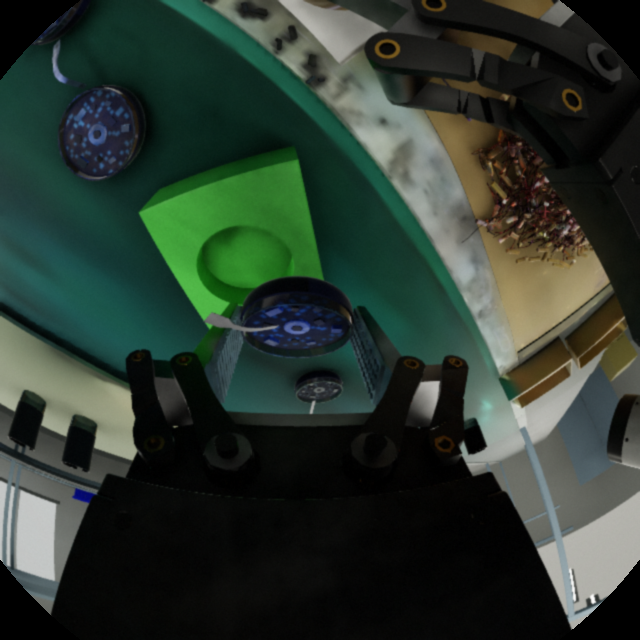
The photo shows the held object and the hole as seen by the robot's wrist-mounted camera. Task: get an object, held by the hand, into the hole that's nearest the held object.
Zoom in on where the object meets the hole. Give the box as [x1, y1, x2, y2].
[170, 130, 480, 440]
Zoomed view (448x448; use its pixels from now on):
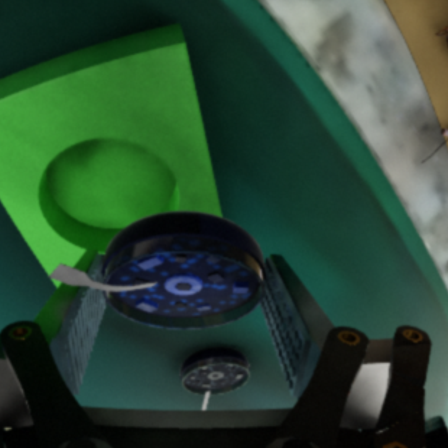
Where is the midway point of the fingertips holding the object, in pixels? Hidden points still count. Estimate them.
(183, 274)
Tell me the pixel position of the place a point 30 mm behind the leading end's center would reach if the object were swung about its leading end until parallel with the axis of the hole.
(190, 311)
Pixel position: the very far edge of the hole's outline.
(111, 253)
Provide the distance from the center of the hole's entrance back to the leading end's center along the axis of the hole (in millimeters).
32.3 mm
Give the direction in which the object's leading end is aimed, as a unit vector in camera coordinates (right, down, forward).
[-0.03, -0.85, 0.52]
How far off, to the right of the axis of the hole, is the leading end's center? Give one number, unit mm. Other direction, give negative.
33.6
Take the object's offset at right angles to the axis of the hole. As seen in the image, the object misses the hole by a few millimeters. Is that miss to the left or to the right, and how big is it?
To the right, 33.6 mm
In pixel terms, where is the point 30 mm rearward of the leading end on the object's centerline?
(183, 319)
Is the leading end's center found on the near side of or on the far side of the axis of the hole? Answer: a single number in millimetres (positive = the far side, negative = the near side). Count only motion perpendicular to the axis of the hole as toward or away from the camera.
3.6
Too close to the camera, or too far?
Too far.
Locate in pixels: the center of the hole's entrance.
(108, 201)
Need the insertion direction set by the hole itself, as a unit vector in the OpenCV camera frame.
[-0.13, -0.73, 0.67]
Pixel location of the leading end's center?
(183, 254)
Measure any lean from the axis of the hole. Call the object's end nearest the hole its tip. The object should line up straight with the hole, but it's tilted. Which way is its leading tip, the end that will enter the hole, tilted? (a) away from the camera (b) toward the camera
b
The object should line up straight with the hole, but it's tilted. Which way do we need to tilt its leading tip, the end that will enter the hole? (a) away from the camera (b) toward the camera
a
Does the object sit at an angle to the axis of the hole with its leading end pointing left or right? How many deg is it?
Right, 4°
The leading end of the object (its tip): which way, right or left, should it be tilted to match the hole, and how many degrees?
Left, 4°
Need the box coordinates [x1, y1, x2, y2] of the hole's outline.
[38, 138, 179, 252]
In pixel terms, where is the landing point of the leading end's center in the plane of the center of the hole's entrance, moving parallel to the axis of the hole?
(178, 207)
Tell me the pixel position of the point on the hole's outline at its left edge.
(38, 203)
